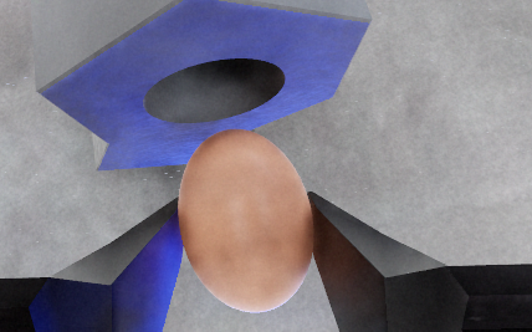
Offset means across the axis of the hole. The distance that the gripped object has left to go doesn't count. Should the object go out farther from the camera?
Yes

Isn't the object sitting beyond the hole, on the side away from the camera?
No

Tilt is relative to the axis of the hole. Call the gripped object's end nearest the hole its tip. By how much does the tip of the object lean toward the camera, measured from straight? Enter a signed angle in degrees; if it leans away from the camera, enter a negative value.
28.6°

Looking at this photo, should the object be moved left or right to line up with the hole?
It should be moved left.

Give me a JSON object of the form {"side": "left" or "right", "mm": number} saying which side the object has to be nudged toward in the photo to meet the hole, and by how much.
{"side": "left", "mm": 0.7}

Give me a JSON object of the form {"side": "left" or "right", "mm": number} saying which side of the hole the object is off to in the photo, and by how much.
{"side": "right", "mm": 0.7}
